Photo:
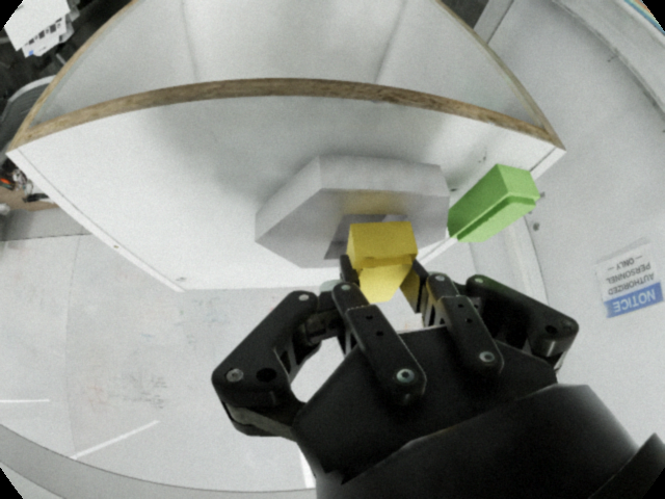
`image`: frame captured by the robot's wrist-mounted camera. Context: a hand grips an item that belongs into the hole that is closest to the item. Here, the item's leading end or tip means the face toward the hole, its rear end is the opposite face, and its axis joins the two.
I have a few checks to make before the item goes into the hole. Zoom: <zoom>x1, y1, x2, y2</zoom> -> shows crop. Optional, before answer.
<zoom>290, 170, 490, 370</zoom>
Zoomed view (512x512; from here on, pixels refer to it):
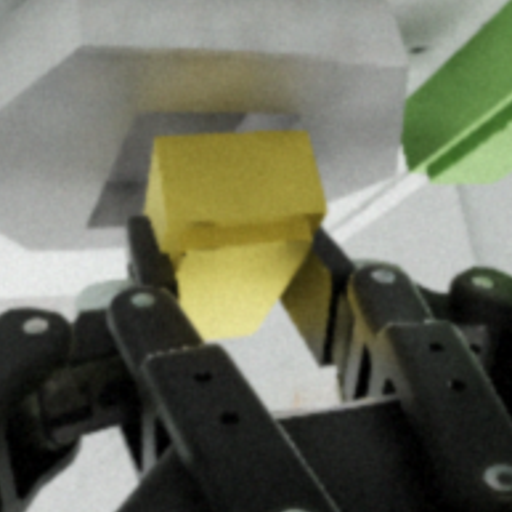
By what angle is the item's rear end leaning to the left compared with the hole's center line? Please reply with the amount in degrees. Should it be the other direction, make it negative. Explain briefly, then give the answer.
Leading end at (209, 208)
20 mm back along its center line: (222, 285)
If it were straight, that would be at (221, 289)
The difference has a component of 1.1 px to the right
At about 4.34 px/mm, that's 1.1 / 4.34 = 0.3 mm
Its rear end leans asin(0.3 / 20) = 1° that way, so its leading end points to the left
=> -1
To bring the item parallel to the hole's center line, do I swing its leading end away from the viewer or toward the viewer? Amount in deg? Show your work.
If it were straight, the item would be seen about 71° from end-on
It's seen about 63° from end-on
Its rear end leans 71 - 63 = 8° toward the viewer, so its leading end points away from the viewer
=> 8° toward
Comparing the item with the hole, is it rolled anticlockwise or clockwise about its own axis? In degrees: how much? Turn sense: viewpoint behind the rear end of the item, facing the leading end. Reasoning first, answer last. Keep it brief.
Across its leading end, its midline runs from (143, 212) to (273, 203)
Matched to the hole, that would run from (145, 207) to (270, 208)
So it's rolled about 8° anticlockwise
=> 8° anticlockwise
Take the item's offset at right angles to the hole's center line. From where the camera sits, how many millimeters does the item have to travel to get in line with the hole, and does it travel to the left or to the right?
6.4 mm, to the left
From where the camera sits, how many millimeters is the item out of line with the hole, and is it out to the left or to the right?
6.4 mm, to the right
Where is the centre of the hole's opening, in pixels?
(178, 179)
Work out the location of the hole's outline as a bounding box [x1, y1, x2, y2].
[84, 111, 303, 228]
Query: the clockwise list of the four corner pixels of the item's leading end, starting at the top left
(154, 136), (307, 128), (247, 258), (136, 266)
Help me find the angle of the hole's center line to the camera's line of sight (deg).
68
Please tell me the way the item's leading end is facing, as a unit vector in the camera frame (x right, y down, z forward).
[-0.09, -0.88, 0.48]
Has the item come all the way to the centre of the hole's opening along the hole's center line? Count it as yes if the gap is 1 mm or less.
no
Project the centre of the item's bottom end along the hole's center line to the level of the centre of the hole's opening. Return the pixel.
(204, 175)
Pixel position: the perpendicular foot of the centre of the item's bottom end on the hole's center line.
(183, 212)
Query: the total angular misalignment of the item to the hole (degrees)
8
